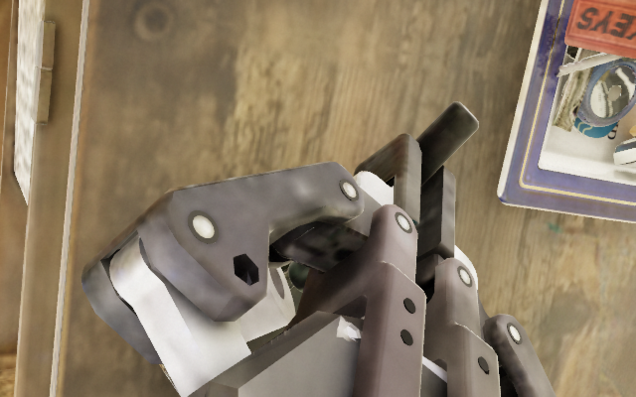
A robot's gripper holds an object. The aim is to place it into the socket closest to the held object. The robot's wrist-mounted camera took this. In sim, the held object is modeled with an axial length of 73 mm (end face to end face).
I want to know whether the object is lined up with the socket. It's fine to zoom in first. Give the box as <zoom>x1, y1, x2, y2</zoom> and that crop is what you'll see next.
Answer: <zoom>250, 230, 350, 330</zoom>
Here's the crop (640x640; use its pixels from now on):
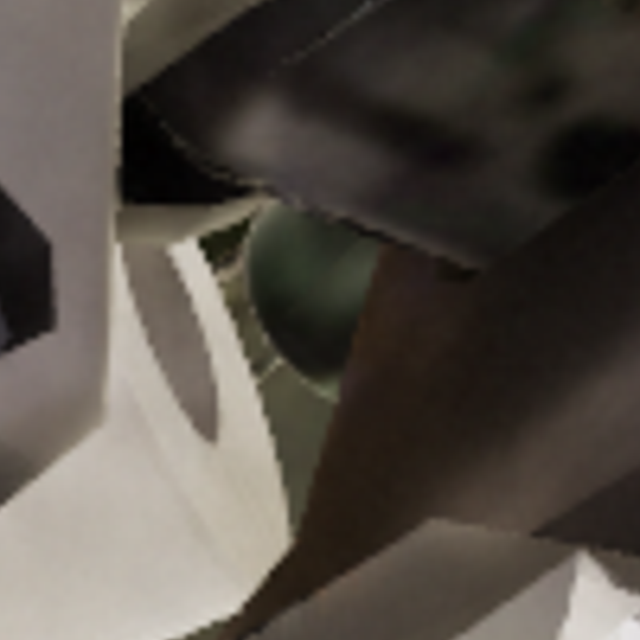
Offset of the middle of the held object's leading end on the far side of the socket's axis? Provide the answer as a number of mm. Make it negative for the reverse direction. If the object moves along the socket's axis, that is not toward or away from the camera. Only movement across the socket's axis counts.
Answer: -1.9
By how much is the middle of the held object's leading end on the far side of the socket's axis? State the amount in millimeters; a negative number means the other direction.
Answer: -1.9
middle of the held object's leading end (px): (300, 329)
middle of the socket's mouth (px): (169, 317)
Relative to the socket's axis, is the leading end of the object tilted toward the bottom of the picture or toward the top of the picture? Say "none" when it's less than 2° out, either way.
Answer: down
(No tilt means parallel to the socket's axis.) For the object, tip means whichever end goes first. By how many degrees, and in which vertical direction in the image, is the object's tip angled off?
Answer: 20° down
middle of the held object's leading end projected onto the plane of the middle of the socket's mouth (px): (186, 378)
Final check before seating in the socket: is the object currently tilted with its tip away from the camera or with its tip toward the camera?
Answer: It is tilted with its tip 12° away from the camera.
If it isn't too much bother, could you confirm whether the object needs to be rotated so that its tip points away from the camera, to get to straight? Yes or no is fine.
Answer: No
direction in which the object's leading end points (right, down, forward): [-0.67, 0.69, 0.27]
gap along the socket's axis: 6.0 mm
